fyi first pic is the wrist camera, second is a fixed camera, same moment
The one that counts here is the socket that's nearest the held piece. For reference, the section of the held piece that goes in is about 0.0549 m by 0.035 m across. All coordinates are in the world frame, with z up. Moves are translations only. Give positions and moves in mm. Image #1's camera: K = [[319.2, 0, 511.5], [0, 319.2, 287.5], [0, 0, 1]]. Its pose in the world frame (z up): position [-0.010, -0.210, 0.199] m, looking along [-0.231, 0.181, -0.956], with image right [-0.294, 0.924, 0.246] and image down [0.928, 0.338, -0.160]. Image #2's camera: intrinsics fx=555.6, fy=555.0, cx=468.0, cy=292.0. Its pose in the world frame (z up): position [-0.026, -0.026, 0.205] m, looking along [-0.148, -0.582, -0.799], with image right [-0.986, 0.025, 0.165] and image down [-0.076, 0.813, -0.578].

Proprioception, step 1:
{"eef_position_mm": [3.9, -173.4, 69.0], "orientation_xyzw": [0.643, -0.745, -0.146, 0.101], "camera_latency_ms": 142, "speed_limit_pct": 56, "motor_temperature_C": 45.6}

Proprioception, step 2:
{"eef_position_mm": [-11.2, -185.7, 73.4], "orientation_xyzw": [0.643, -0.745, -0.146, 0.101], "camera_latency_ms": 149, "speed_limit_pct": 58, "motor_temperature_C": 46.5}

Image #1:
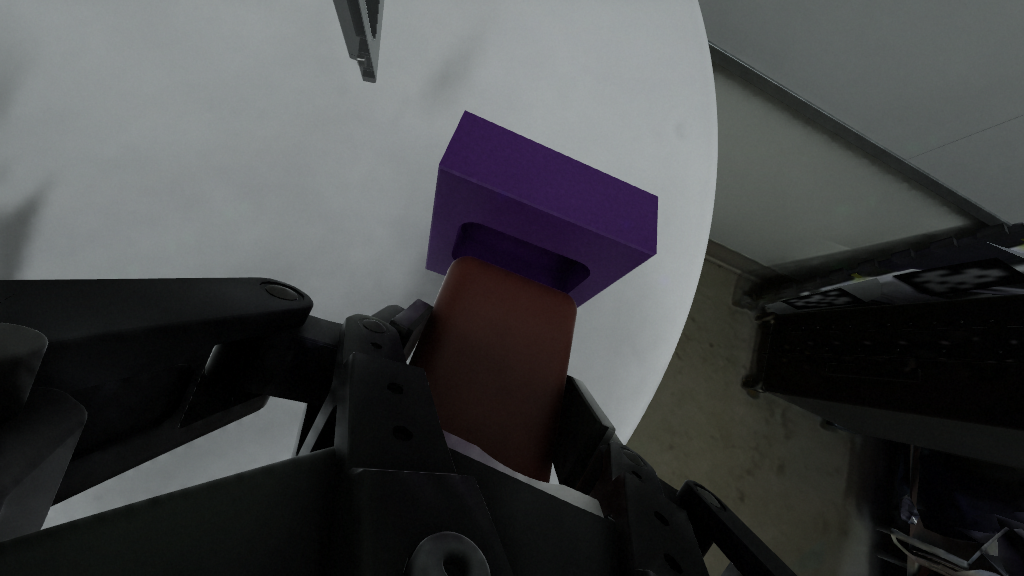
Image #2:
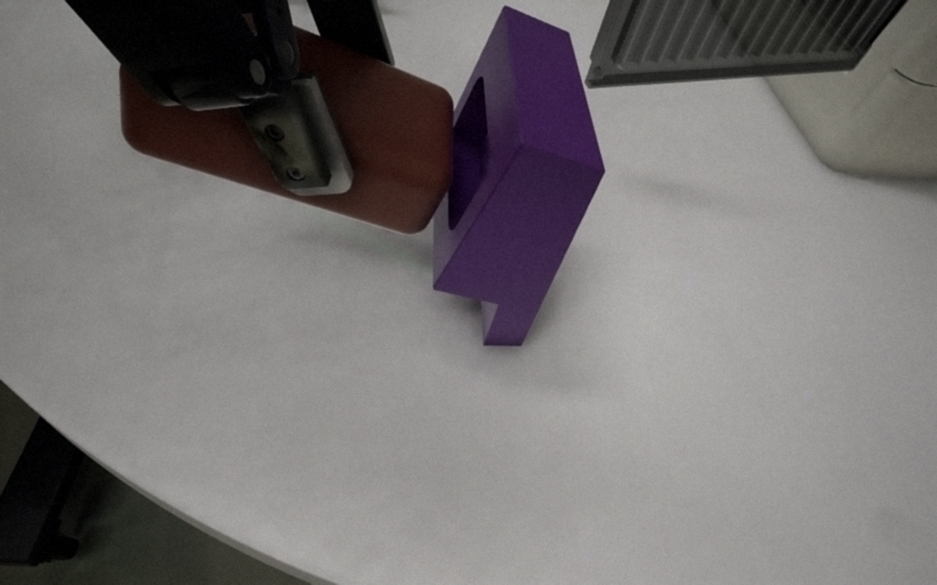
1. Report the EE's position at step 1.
[3.9, -173.4, 69.0]
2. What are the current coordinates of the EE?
[-11.2, -185.7, 73.4]
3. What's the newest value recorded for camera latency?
149 ms
